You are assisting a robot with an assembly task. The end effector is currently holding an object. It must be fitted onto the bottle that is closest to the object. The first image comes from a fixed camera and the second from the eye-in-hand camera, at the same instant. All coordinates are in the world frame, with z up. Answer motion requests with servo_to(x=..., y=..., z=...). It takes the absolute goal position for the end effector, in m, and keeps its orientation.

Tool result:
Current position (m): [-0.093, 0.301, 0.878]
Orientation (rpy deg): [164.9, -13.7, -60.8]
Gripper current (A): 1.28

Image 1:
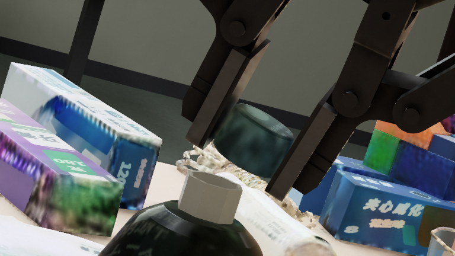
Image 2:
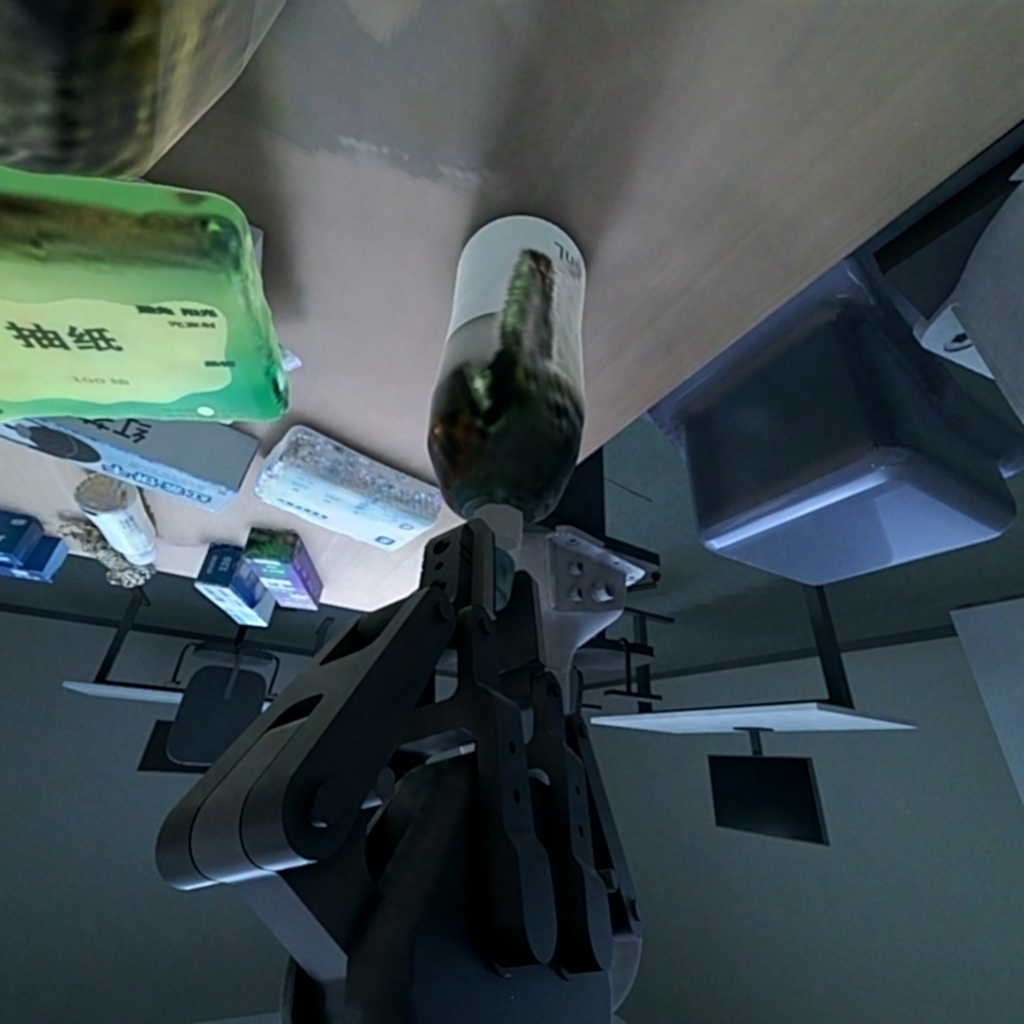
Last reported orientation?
[164.9, -13.7, -60.8]
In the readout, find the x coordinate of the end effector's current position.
-0.093 m
